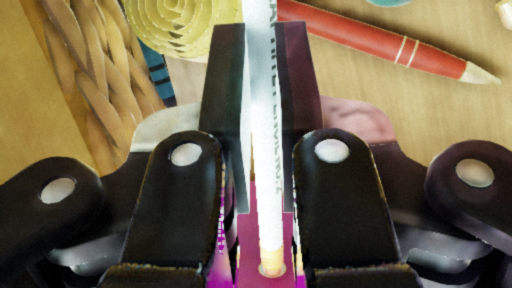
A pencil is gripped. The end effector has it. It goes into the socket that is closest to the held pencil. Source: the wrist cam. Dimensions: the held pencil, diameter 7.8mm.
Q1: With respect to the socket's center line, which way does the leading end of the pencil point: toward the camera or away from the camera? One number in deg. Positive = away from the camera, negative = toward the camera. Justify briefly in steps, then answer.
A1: If it were straight, the pencil would be seen about 50° from end-on
It's seen about 34° from end-on
Its back end leans 50 - 34 = 16° toward the camera, so its leading end points away from the camera
So: 16

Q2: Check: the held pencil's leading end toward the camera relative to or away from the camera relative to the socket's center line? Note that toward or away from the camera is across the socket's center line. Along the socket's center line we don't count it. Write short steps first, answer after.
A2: Leading end at [272, 270], socket at [272, 268]
Gap along the axis ≈ 1.7 mm
Pushed straight in, it lands at [273, 273]
Its miss has a component of 5.8 px toward the camera
Scale that way ≈ 1.9 px/mm
Offset = 5.8 / 1.9 = 3.1 mm
So: Toward

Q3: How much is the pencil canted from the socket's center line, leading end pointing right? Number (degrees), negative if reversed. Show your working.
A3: Leading end at [272, 270]
50 mm back along its center line: [267, 165]
If it were straight, that would be at [269, 140]
The difference has a component of 2.3 px left
At about 3.42 px/mm, that's 2.3 / 3.42 = 0.7 mm
Its back end leans asin(0.7 / 50) = 1° that way, so its leading end points right
So: 1
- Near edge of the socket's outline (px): [272, 276]
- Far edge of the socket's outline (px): [272, 260]
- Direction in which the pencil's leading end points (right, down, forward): [0.05, 0.76, 0.65]
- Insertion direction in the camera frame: [0.04, 0.90, 0.43]
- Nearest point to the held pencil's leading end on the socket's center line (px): [272, 264]
